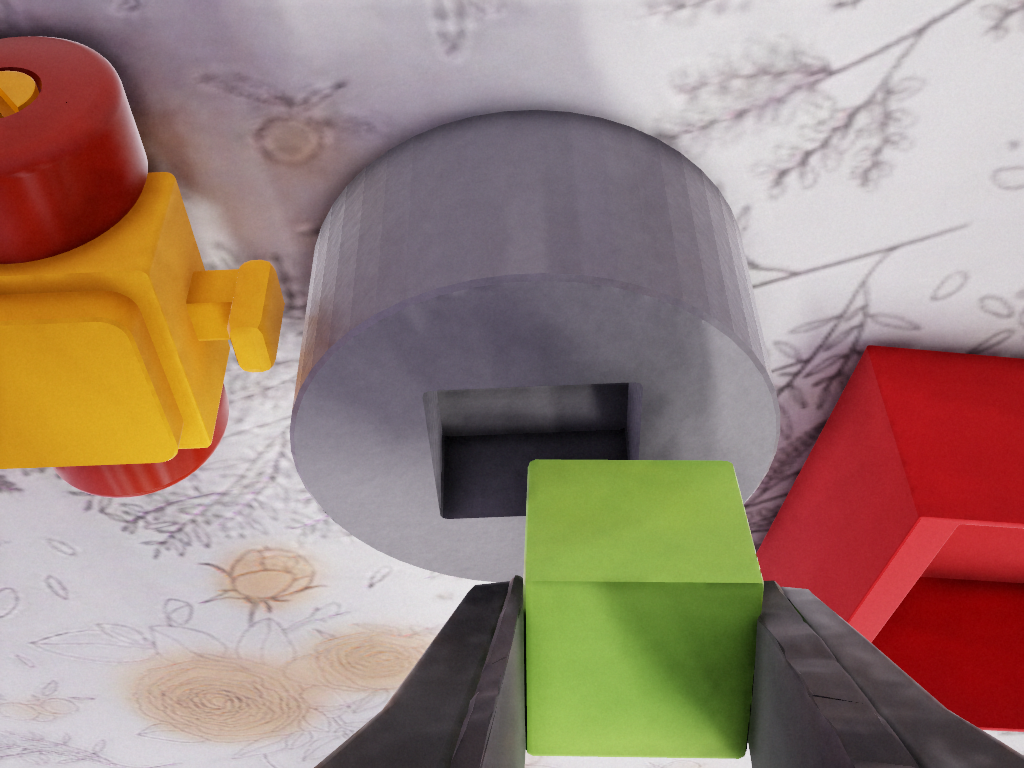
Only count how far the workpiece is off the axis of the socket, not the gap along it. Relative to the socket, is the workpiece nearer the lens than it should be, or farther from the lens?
Farther

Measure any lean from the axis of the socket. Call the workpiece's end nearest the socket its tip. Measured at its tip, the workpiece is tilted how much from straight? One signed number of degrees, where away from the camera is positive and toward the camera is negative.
+21°

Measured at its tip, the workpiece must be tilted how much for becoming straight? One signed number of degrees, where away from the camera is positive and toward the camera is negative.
-21°

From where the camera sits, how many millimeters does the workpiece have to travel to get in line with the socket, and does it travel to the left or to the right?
11 mm, to the left

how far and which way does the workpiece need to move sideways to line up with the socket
11 mm left

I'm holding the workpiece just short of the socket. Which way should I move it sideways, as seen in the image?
Left.
